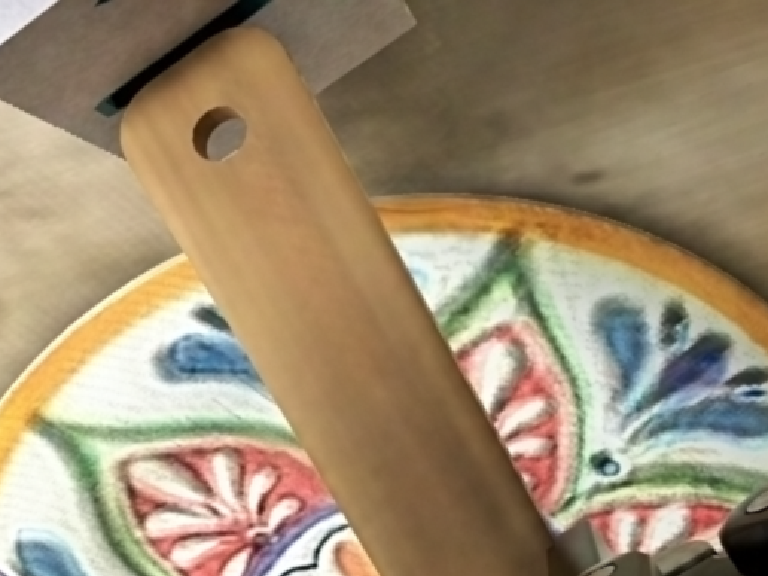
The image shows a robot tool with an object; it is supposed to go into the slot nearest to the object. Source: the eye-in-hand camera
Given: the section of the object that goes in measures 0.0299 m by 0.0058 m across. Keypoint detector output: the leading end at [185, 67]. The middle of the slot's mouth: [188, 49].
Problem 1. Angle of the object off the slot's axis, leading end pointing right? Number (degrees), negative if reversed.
0.8

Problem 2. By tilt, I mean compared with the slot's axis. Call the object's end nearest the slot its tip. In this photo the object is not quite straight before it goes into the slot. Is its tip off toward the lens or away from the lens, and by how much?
Away from the lens, 6.6°
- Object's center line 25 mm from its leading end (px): [258, 196]
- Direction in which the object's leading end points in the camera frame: [-0.47, -0.85, 0.23]
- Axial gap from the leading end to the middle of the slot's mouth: 2.1 mm
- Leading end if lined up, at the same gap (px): [195, 61]
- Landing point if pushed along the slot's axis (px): [178, 56]
